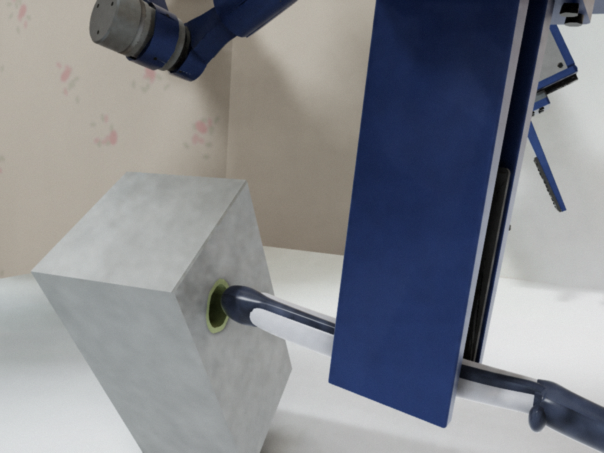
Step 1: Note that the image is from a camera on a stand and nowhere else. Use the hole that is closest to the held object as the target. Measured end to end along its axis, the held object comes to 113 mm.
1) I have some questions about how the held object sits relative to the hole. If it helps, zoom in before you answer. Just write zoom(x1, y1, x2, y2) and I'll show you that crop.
zoom(190, 180, 400, 390)
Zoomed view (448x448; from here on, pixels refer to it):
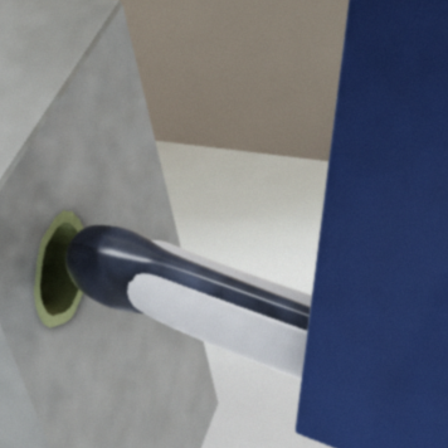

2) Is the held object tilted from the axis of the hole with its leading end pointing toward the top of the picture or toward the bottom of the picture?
Up

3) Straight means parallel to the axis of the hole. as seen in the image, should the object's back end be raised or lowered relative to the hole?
it should be raised.

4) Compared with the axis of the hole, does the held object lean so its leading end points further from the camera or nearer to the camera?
Further

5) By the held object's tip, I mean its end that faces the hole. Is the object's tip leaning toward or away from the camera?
It's leaning away from the camera.

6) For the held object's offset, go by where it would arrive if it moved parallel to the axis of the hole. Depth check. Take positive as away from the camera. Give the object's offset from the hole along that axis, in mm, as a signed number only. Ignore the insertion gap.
-2

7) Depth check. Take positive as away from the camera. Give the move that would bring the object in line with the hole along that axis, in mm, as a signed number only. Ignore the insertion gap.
+2

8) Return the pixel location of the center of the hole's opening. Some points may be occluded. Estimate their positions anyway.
(62, 269)

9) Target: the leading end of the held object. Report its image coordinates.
(83, 256)

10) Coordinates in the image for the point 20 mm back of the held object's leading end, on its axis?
(208, 297)

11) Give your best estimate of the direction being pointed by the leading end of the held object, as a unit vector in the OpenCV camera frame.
[-0.82, -0.17, 0.54]

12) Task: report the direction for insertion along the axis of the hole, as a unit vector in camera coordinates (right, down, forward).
[-0.94, -0.09, 0.32]

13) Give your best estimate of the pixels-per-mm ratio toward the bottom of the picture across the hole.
7.7

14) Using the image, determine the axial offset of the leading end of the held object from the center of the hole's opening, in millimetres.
4 mm

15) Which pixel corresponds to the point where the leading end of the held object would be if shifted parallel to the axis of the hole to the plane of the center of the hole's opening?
(58, 253)

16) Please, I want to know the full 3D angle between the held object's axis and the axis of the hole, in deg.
15.2°
